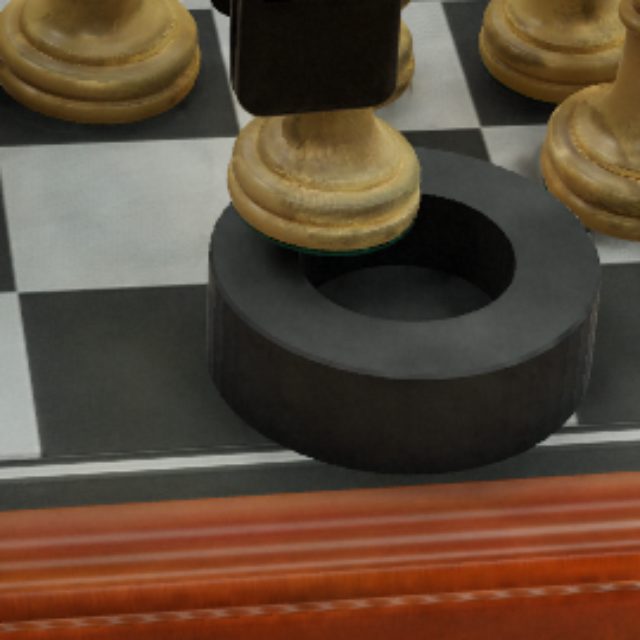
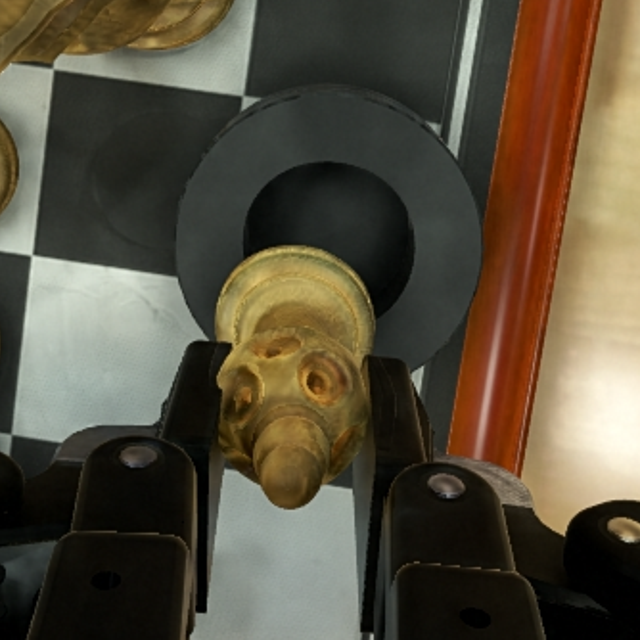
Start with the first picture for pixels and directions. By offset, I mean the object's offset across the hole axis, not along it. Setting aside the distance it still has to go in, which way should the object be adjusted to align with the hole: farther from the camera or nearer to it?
Nearer
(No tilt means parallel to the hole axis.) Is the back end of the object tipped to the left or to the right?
right
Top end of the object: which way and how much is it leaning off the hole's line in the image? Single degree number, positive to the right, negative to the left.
3°
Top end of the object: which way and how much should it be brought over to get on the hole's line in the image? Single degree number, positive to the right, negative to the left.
-3°
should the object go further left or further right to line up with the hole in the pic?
further right
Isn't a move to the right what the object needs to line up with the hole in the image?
Yes
